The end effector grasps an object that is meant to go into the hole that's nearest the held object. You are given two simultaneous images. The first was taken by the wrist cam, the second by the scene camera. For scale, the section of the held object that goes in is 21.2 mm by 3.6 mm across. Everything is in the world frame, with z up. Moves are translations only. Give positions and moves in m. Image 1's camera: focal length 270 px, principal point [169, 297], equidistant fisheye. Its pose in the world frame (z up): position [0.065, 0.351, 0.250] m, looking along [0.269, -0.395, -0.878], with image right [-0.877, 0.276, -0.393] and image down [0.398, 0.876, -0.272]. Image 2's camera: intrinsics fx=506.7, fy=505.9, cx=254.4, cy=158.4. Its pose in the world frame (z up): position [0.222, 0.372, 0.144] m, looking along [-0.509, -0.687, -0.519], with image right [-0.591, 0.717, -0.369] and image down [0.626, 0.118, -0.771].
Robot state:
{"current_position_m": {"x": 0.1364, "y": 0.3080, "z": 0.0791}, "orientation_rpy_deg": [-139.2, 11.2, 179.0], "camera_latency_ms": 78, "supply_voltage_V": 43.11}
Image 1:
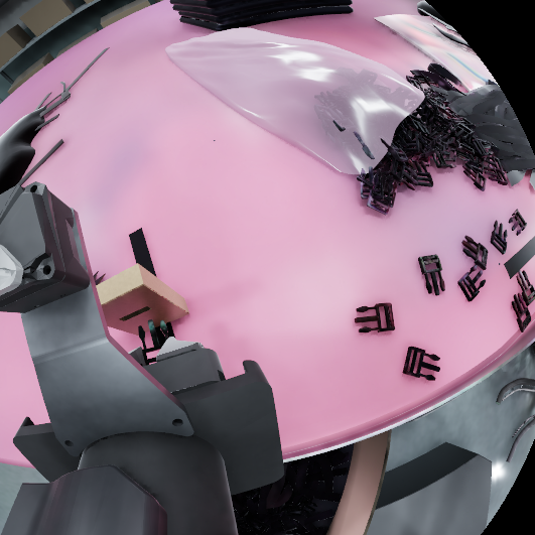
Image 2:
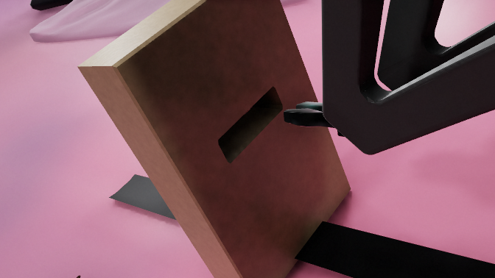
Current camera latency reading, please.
78 ms
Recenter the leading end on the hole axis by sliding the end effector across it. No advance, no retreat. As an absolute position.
{"x": 0.1462, "y": 0.3080, "z": 0.0805}
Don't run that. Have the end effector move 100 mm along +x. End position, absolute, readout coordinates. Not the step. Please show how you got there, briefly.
Now at {"x": 0.1364, "y": 0.3080, "z": 0.0791}
Move by {"x": 0.1000, "y": 0.0000, "z": 0.0000}
x: 0.1364 + 0.1000 = 0.2364
y: 0.3080 + 0.0000 = 0.3080
z: 0.0791 + 0.0000 = 0.0791
Answer: {"x": 0.2364, "y": 0.3080, "z": 0.0791}
